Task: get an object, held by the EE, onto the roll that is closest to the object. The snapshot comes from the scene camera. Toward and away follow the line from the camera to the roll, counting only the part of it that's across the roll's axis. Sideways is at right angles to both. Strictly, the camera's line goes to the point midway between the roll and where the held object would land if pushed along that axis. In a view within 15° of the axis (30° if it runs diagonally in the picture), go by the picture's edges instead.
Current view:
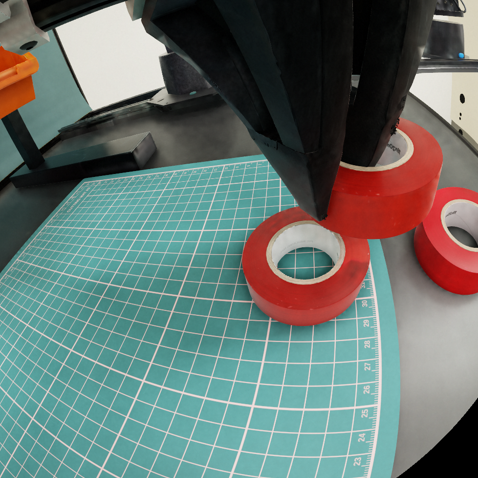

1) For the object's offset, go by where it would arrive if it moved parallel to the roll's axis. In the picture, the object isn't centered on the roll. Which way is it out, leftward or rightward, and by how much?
Rightward, 24.3 mm
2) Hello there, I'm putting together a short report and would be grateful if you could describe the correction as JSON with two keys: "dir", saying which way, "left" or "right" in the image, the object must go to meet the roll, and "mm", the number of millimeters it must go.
{"dir": "left", "mm": 24.3}
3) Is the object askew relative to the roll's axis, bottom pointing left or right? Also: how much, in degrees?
right, 1°
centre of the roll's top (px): [306, 248]
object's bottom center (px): [364, 184]
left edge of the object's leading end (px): [295, 184]
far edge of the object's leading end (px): [359, 147]
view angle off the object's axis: 53°
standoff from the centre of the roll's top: 27.1 mm
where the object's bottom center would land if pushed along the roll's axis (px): [358, 231]
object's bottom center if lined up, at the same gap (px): [305, 203]
